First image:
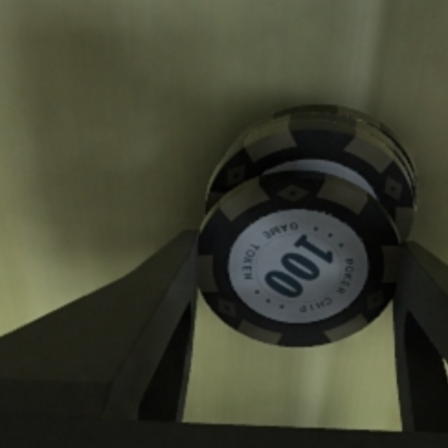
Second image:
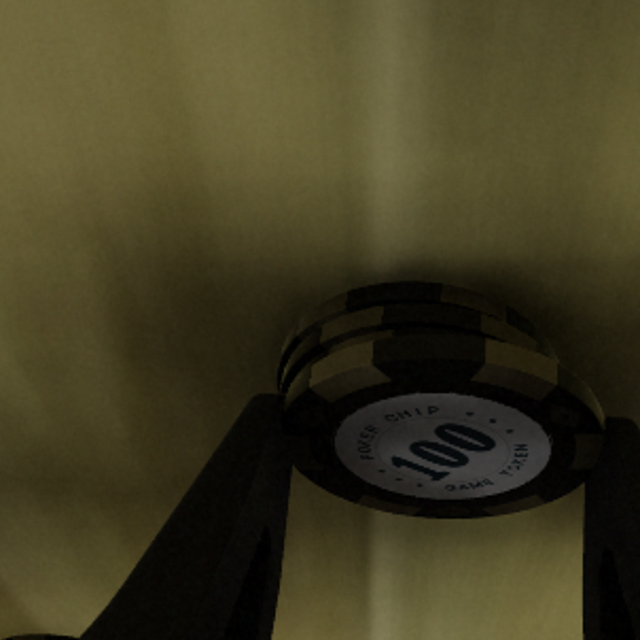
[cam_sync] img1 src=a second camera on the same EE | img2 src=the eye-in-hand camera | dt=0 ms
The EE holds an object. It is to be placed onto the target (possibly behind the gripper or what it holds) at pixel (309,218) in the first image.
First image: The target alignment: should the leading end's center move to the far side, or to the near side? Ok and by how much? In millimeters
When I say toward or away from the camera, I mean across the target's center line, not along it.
7.8 mm to the near side
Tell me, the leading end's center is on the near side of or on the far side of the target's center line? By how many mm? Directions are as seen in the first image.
7.8 mm to the far side
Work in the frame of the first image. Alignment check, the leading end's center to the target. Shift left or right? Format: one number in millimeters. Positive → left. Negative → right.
-2.4
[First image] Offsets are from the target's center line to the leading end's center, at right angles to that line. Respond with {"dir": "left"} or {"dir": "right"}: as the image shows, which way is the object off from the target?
{"dir": "left"}
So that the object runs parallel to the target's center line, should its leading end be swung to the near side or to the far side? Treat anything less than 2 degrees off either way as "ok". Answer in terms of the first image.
Near side
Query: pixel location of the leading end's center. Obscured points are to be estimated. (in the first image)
(298, 259)
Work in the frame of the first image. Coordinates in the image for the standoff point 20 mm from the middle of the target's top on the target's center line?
(312, 288)
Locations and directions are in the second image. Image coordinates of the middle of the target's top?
(429, 445)
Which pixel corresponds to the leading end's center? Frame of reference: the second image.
(443, 430)
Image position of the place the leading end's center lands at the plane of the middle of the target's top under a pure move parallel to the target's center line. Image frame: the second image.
(444, 411)
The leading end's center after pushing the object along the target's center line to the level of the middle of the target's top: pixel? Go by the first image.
(298, 249)
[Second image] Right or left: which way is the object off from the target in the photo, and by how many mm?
Right, 1.8 mm
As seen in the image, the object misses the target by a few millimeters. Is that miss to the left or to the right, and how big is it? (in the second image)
To the right, 1.8 mm
